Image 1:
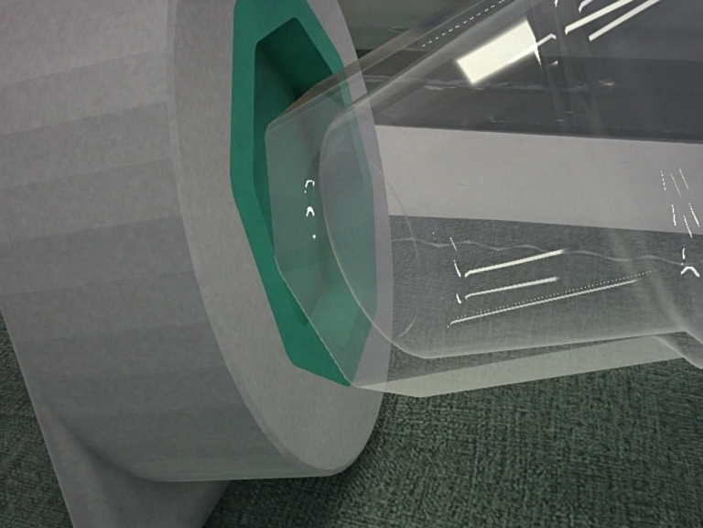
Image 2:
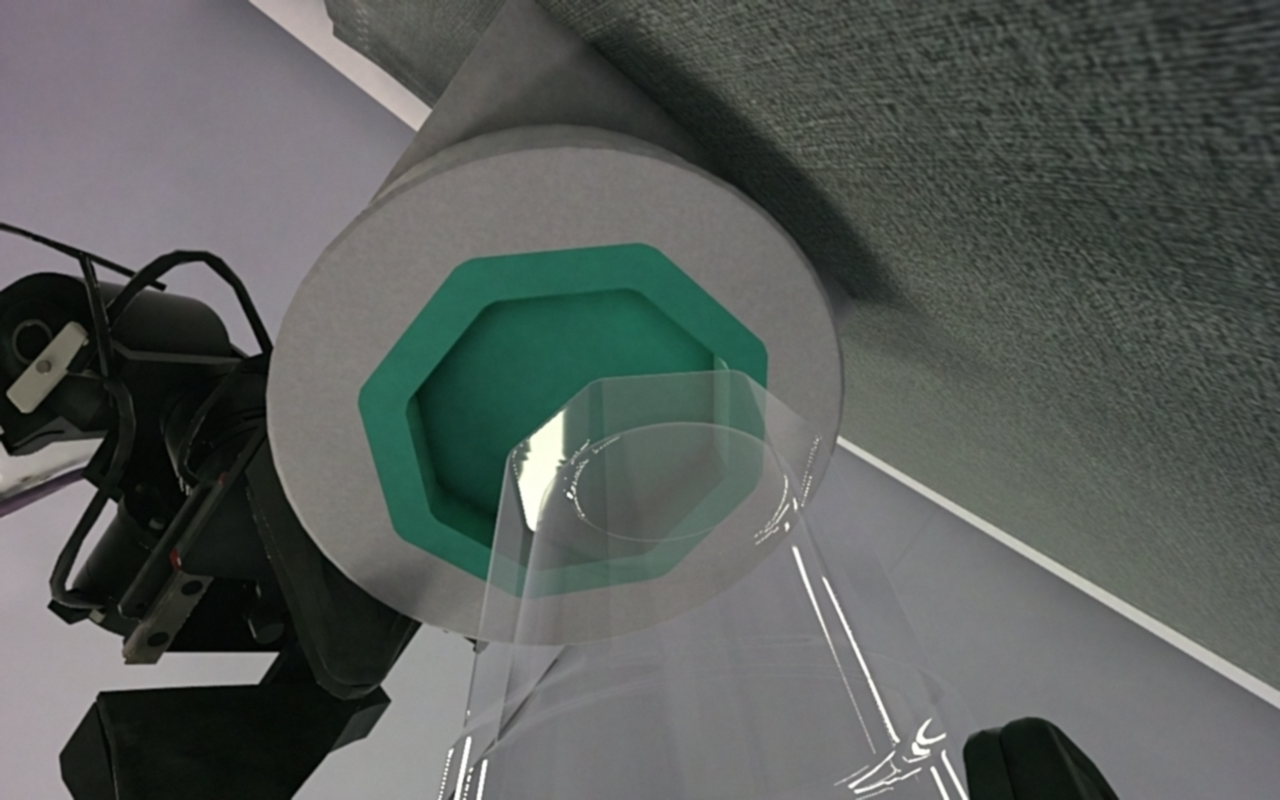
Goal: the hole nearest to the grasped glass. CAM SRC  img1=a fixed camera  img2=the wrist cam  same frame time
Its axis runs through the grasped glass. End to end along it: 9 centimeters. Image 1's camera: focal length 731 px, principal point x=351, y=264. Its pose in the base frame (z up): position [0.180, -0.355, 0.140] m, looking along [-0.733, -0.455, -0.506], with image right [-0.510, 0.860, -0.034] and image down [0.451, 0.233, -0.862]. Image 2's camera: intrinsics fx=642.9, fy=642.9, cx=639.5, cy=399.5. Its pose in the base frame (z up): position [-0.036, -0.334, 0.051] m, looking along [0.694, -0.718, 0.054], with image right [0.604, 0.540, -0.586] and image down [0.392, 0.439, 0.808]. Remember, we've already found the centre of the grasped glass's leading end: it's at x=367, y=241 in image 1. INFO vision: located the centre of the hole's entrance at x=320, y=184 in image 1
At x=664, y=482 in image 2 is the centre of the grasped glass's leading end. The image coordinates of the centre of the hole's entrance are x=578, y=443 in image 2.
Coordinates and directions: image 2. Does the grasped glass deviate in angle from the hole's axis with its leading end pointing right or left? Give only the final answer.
Right
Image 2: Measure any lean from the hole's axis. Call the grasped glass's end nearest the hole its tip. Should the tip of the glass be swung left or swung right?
It should be swung left.
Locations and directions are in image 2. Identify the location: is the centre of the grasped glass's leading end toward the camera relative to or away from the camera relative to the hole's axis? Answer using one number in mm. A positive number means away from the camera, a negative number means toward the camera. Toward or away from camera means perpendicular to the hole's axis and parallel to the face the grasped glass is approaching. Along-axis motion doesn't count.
7.8
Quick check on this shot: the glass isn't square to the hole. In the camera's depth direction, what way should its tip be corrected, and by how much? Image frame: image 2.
Away from the camera, 15°
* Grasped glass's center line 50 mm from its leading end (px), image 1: x=613, y=152
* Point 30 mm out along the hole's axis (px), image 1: x=455, y=162
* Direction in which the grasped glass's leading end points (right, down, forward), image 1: [-0.82, 0.28, 0.50]
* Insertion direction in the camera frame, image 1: [-0.95, 0.12, 0.29]
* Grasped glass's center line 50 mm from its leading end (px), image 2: x=701, y=736
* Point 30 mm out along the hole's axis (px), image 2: x=593, y=529
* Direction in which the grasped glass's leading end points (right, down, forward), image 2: [-0.09, -0.69, 0.72]
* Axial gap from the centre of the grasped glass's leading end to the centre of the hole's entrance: 11.8 mm
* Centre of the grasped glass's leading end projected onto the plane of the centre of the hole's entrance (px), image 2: x=653, y=453
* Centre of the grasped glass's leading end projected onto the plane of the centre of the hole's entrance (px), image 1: x=313, y=248
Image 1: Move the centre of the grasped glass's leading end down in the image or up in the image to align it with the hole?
Up
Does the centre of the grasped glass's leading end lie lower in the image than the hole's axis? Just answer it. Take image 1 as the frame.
Yes
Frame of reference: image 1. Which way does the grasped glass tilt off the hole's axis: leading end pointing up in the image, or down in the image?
Down
